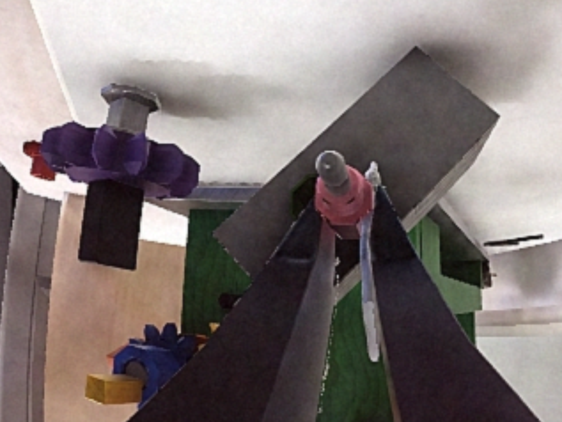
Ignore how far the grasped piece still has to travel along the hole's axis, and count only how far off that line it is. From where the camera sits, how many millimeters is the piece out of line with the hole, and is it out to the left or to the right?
7.0 mm, to the right
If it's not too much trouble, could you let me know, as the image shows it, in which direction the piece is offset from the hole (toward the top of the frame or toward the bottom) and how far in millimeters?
Toward the bottom of the frame, 3.0 mm
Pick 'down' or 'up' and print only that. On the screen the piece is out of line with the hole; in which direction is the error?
down
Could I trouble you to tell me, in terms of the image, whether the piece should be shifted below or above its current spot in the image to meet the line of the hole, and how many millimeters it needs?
Above, 3.0 mm
